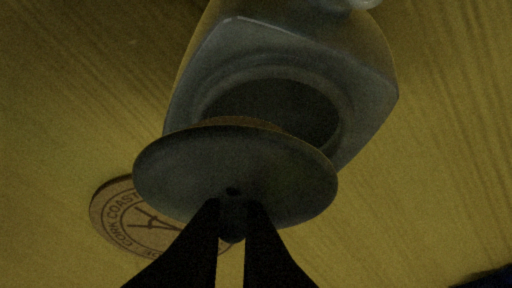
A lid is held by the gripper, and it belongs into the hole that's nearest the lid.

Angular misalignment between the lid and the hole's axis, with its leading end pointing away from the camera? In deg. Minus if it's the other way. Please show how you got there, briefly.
If it were straight, the lid would be seen about 47° from end-on
It's seen about 57° from end-on
Its back end leans 57 - 47 = 10° further from the camera, so its leading end points nearer to the camera
=> -10
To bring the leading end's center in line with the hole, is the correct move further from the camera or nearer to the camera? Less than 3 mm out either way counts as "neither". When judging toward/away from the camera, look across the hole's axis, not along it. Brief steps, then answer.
Leading end at [237, 153], hole at [273, 134]
Gap along the axis ≈ 8.1 mm
Pushed straight in, it lands at [239, 134]
Its miss has a component of 1.6 px further from the camera
Scale that way ≈ 2.39 px/mm
Offset = 1.6 / 2.39 = 0.7 mm
=> neither
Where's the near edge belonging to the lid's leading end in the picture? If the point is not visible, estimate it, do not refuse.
[237, 114]
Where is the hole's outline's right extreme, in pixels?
[342, 138]
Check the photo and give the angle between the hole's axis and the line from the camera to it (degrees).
44°
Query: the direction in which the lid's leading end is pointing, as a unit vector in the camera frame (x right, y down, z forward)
[0.04, -0.83, 0.56]
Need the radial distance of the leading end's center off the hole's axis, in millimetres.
10.2 mm
